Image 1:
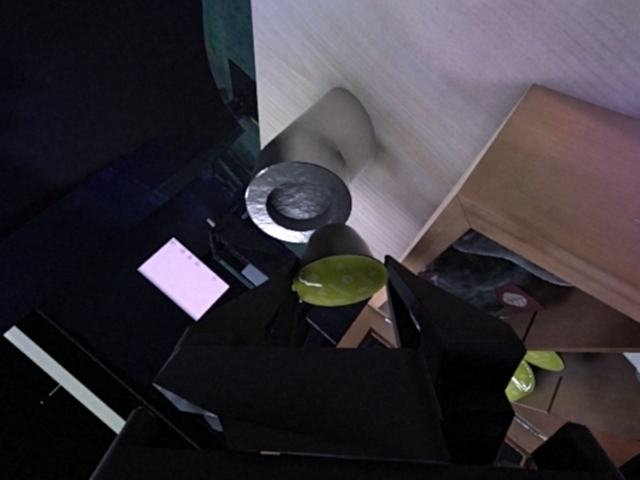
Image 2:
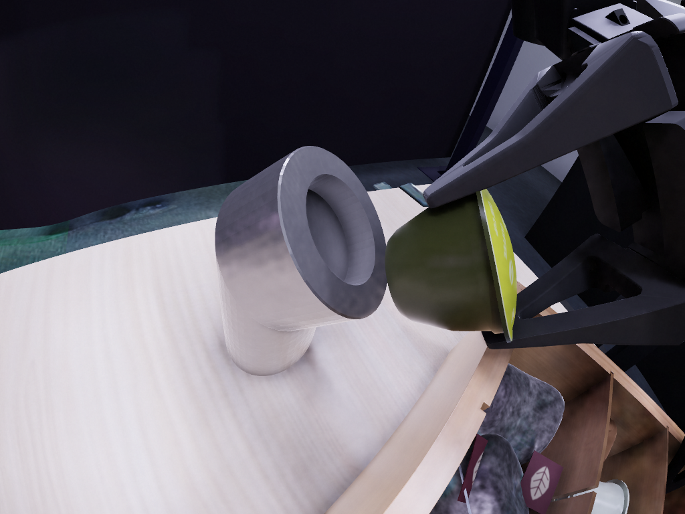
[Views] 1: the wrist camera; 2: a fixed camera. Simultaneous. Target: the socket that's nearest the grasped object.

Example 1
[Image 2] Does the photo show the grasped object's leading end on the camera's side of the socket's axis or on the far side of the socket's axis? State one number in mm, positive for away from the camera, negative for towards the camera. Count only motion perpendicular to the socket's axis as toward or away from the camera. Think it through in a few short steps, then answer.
Image 2: leading end at (400, 276), socket at (345, 227)
Image 1: leading end at (333, 237), socket at (299, 209)
Let g be the gap along the axis, d the offset away from image 2's camera, and s the offset downward in image 2
s ≈ 23.3 mm
In image 2 it looks 12.1 mm out along the axis: 0.87 g + 0.49 d - 0.05 s = 12.1
In image 1 it looks 16.3 mm out along the axis: 0.67 g - 0.74 d + 0.05 s = 16.3
Solving: g = 17.7 mm, d = -4.4 mm
Final answer: -4.4
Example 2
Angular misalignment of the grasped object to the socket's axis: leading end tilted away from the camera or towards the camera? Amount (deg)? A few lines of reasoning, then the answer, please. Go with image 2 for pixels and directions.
Leading end at (400, 276)
30 mm back along its center line: (485, 259)
If it were straight, that would be at (483, 253)
The difference has a component of 0.2 px away from the camera
At about 0.54 px/mm, that's 0.2 / 0.54 = 0.4 mm
Its tail end leans asin(0.4 / 30) = 1° that way, so its leading end points towards the camera
Final answer: 1° towards
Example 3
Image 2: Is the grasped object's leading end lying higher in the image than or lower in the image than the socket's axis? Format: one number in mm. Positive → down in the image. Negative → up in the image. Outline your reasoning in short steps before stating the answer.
Leading end at (400, 276), socket at (345, 227)
Gap along the axis ≈ 17.8 mm
Pushed straight in, it lands at (358, 287)
Its miss has a component of 61.1 px down in the image
Scale that way ≈ 2.62 px/mm
Offset = 61.1 / 2.62 = 23.3 mm
Final answer: 23.3
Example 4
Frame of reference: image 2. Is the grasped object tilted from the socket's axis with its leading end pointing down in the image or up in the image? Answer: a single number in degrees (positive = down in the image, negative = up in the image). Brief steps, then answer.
Leading end at (400, 276)
30 mm back along its center line: (485, 259)
If it were straight, that would be at (483, 253)
The difference has a component of 6.1 px down in the image
At about 3.13 px/mm, that's 6.1 / 3.13 = 1.9 mm
Its tail end leans asin(1.9 / 30) = 4° that way, so its leading end points up in the image
Final answer: -4
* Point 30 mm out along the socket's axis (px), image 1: (297, 243)
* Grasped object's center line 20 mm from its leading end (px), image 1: (336, 262)
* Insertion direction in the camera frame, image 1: [-0.01, -0.76, 0.65]
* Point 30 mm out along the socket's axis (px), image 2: (415, 201)
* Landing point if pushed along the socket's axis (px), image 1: (331, 218)
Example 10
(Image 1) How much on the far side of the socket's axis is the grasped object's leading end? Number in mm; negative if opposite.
8.3
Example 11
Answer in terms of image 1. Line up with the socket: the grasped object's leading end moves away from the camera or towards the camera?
Towards
